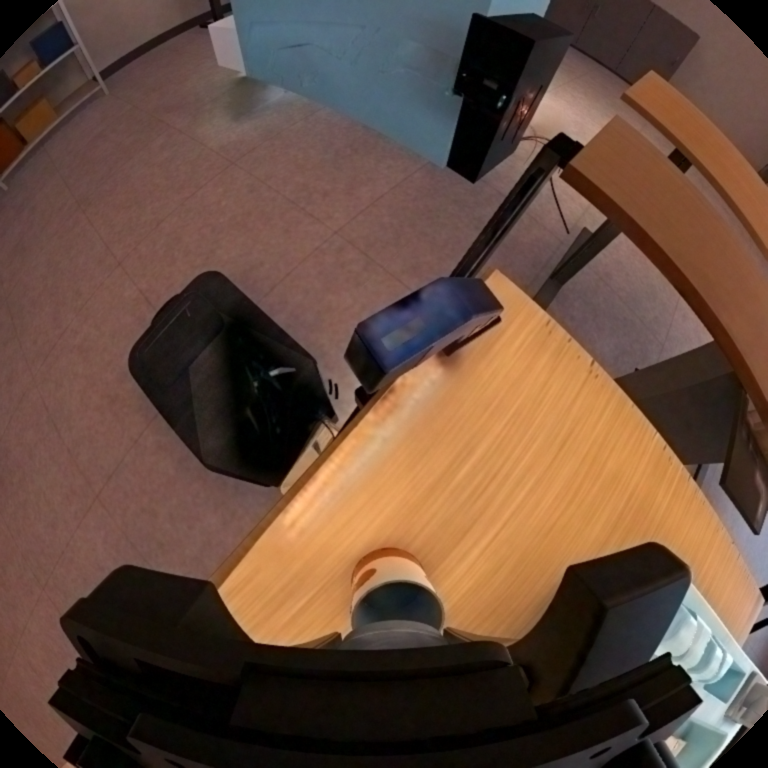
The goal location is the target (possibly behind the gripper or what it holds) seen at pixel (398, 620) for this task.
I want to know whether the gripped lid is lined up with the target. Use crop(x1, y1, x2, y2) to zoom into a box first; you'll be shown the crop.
crop(260, 520, 470, 730)
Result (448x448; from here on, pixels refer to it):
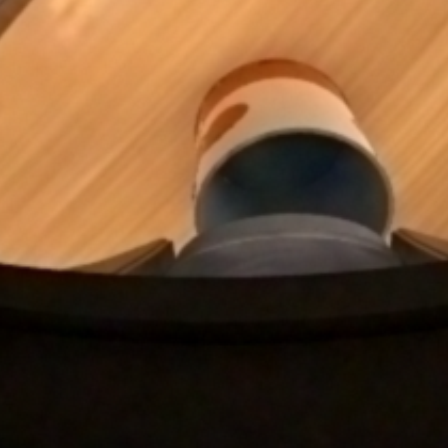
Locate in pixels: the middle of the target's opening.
(295, 215)
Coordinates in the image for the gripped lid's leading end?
(283, 271)
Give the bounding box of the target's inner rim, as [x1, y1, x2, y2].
[200, 132, 388, 289]
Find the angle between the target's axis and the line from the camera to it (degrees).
28.0°
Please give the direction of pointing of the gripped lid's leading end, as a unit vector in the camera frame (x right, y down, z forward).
[-0.02, -0.26, 0.97]
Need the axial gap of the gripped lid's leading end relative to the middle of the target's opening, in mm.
25 mm
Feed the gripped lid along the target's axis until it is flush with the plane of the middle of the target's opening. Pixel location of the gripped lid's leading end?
(273, 215)
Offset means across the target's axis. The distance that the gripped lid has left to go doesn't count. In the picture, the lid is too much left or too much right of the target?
Too much left
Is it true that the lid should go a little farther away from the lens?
Yes
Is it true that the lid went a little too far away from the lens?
No
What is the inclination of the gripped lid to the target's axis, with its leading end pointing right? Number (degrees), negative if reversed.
+6.9
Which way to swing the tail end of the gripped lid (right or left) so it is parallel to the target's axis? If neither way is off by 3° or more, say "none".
right
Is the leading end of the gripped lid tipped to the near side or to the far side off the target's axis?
near side
